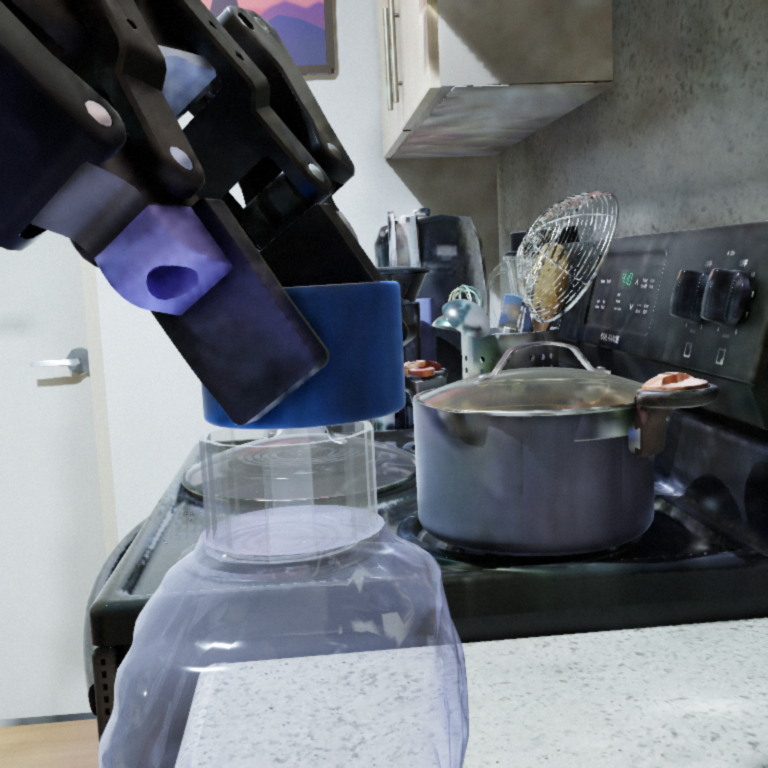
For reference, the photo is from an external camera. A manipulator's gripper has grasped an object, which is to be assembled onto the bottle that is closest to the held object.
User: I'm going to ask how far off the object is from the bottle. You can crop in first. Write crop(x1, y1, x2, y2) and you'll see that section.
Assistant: crop(140, 130, 540, 530)
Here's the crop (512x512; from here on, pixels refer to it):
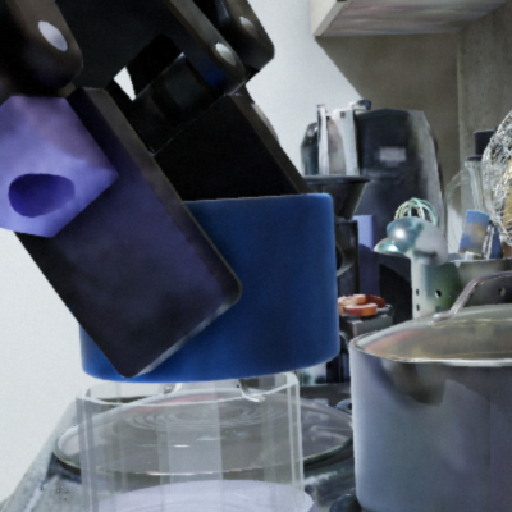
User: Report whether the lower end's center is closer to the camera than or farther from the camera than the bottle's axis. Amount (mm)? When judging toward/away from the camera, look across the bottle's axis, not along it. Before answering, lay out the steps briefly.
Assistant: Lower end at (212,364), bottle at (187,385)
Gap along the axis ≈ 2.9 mm
Pushed straight on, it lands at (213,382)
Its miss has a component of 1.0 px farther from the camera
Scale that way ≈ 0.98 px/mm
Offset = 1.0 / 0.98 = 1.0 mm
Answer: Farther, 1.0 mm
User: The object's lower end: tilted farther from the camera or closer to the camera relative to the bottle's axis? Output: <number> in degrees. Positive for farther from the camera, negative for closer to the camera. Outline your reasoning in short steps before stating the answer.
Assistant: If it were straight, the object would be seen about 82° from end-on
It's seen about 82° from end-on
Its tail end leans 82 - 82 = 0°
Answer: 0
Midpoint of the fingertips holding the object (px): (258,322)
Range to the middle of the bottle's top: 19.9 cm
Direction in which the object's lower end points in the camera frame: [0.05, 0.99, 0.11]
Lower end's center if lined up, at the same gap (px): (186,367)
